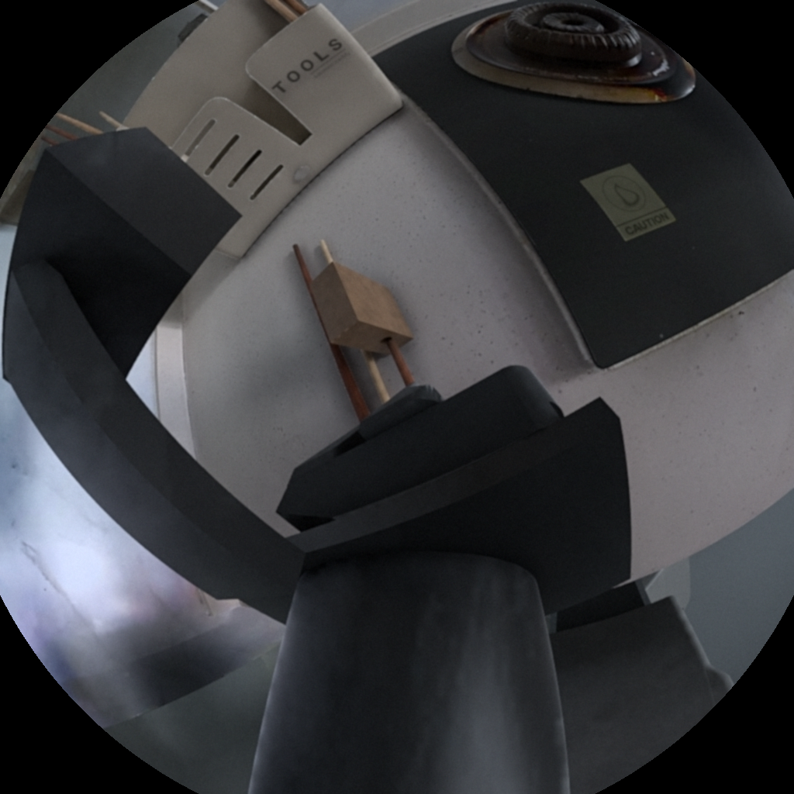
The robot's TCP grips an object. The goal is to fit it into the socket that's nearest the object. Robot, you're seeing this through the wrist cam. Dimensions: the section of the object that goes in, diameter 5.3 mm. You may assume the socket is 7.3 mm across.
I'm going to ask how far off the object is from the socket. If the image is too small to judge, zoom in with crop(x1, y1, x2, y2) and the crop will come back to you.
crop(340, 300, 440, 400)
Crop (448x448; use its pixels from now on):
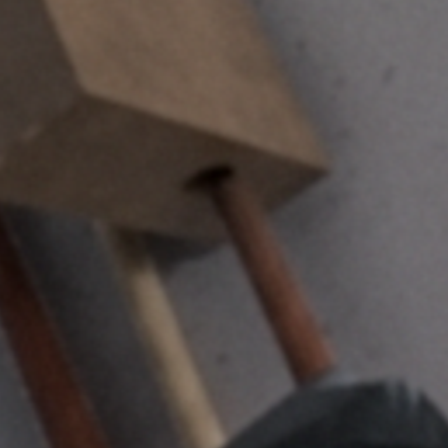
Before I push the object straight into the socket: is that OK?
No. Move the object 1.9 mm to the left and 1.6 mm nearer to the camera. Then slide it straight in.
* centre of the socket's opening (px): (206, 182)
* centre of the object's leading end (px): (226, 186)
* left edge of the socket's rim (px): (178, 195)
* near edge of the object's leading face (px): (223, 178)
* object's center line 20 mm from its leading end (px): (296, 334)
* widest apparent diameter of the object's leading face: 41 px
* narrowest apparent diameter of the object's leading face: 17 px
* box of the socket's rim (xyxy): [177, 164, 236, 199]
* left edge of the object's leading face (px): (207, 195)
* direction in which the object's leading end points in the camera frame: [-0.40, -0.89, 0.24]
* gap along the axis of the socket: 0.8 mm
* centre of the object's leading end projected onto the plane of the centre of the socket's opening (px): (224, 180)
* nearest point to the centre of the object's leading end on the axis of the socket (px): (209, 187)
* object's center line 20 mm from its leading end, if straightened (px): (295, 334)
